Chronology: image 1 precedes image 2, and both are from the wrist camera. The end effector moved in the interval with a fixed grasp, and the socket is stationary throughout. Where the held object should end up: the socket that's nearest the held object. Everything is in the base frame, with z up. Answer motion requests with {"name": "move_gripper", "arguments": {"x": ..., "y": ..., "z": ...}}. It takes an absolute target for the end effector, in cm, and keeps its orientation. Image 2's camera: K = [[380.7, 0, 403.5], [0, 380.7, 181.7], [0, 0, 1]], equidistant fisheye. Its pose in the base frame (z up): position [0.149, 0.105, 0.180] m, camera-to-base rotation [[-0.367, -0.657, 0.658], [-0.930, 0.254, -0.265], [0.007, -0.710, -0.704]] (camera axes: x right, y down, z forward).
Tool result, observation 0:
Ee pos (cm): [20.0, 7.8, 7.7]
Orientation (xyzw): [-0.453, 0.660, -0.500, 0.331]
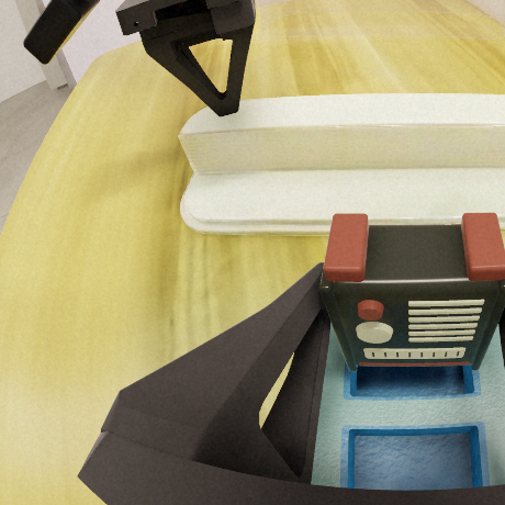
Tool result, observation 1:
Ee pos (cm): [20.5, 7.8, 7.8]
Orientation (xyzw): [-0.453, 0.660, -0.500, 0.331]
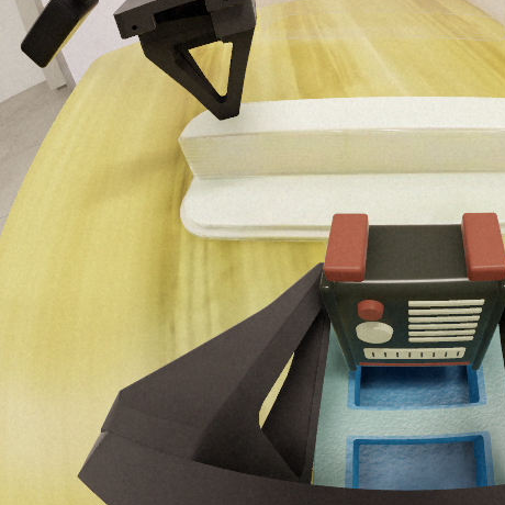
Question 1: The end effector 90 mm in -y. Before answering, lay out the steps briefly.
Now at [20.5, 7.8, 7.8]
Move by [0.0, -9.0, 0.0]
x: 20.5 + 0.0 = 20.5
y: 7.8 - 9.0 = -1.2
z: 7.8 + 0.0 = 7.8
Answer: {"name": "move_gripper", "arguments": {"x": 20.5, "y": -1.2, "z": 7.8}}
